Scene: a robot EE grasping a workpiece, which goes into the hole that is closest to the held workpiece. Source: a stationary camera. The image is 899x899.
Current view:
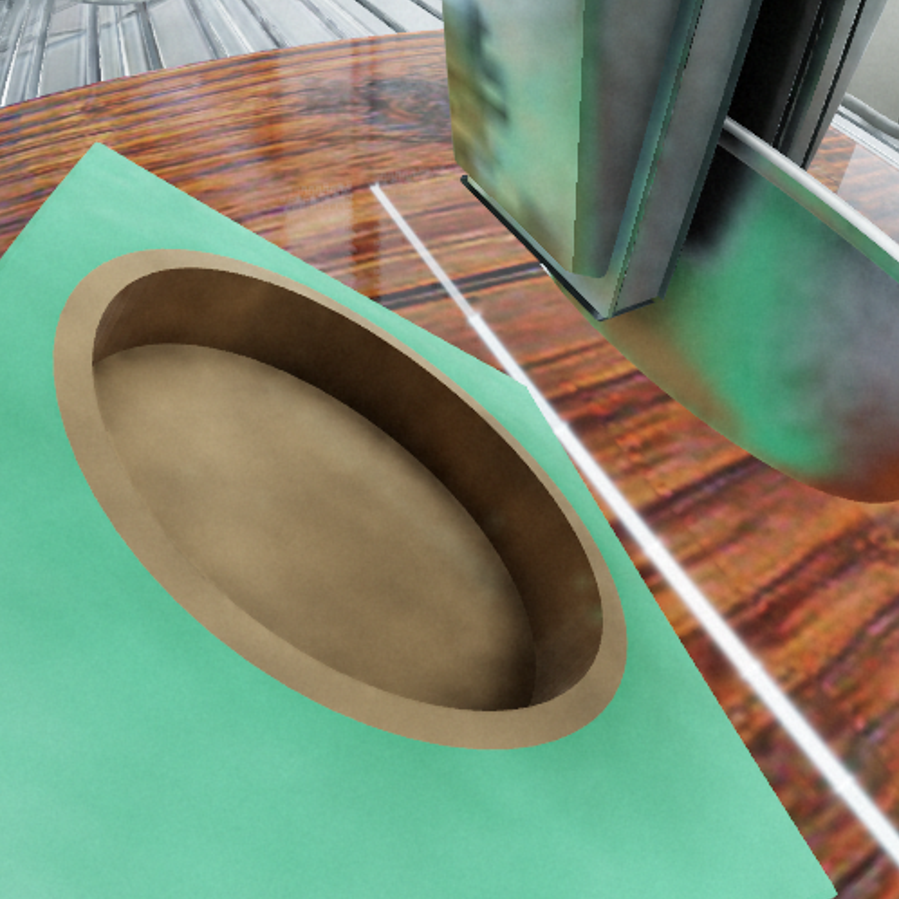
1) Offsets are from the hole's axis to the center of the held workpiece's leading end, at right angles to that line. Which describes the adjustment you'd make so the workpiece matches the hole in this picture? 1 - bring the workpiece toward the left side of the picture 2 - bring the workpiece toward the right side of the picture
1
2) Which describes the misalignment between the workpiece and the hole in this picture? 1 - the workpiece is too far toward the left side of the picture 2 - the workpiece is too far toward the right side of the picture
2
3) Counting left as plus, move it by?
22 mm
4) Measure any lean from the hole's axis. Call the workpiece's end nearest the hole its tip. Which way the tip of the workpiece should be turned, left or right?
It should be turned to the left.
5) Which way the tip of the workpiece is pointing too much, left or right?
It points too much to the right.
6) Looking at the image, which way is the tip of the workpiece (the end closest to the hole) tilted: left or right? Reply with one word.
right
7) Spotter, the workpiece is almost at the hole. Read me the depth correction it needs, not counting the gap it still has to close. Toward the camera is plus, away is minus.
+14 mm
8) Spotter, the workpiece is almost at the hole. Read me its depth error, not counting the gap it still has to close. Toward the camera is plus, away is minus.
-14 mm
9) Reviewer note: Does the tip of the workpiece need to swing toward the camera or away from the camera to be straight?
The tip needs to swing 9° toward the camera.
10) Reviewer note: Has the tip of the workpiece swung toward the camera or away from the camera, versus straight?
The tip has swung 9° away from the camera.
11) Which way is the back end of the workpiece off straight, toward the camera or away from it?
Toward the camera, by 9°.
